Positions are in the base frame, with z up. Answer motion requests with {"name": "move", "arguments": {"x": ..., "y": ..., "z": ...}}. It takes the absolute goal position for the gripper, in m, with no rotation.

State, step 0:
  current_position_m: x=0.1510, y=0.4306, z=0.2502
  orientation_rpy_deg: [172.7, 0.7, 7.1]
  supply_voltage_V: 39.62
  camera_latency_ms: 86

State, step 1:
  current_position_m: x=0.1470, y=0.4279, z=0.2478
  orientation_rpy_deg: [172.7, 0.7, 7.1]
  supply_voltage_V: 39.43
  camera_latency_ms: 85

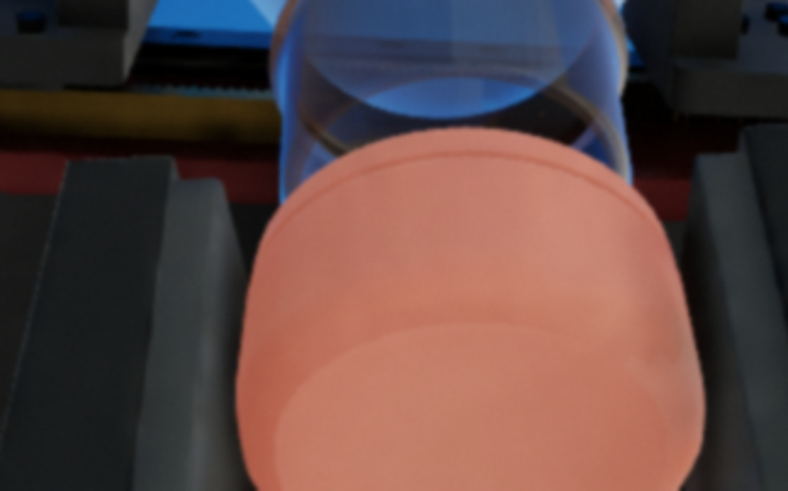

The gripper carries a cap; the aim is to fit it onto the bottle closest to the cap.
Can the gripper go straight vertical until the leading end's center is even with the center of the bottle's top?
{"name": "move", "arguments": {"x": 0.1470, "y": 0.4279, "z": 0.2429}}
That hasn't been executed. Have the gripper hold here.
{"name": "move", "arguments": {"x": 0.1470, "y": 0.4279, "z": 0.2478}}
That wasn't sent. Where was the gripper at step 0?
x=0.1510, y=0.4306, z=0.2502
